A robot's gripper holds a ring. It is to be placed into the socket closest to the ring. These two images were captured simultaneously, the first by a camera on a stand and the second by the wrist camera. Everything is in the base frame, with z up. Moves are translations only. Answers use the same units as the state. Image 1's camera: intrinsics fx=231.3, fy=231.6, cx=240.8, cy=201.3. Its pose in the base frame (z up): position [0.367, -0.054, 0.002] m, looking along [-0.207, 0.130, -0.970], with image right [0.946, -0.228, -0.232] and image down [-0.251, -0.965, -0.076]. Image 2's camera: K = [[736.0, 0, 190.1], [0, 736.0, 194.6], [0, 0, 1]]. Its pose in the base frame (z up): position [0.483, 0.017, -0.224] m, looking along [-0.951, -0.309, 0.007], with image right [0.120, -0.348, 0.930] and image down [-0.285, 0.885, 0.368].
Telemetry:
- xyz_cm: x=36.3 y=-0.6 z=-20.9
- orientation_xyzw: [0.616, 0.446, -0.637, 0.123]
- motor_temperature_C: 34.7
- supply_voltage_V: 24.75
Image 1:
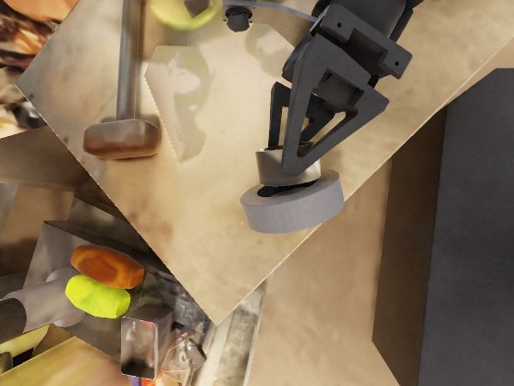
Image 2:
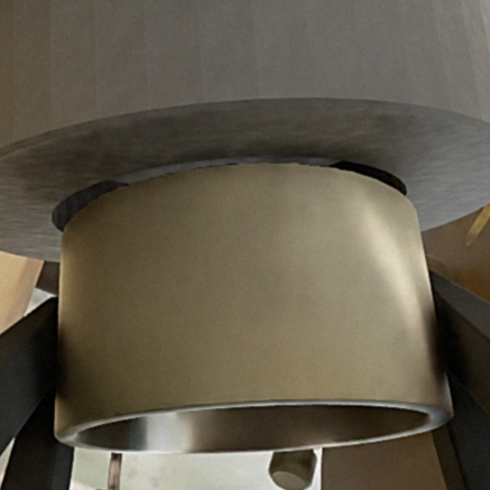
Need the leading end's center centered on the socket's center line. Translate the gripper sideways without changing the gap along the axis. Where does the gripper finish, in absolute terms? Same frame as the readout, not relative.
x=35.9 y=-0.6 z=-21.0

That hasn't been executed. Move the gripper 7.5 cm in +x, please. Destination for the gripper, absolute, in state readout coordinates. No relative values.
x=43.8 y=-0.6 z=-20.9

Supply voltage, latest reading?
24.75 V
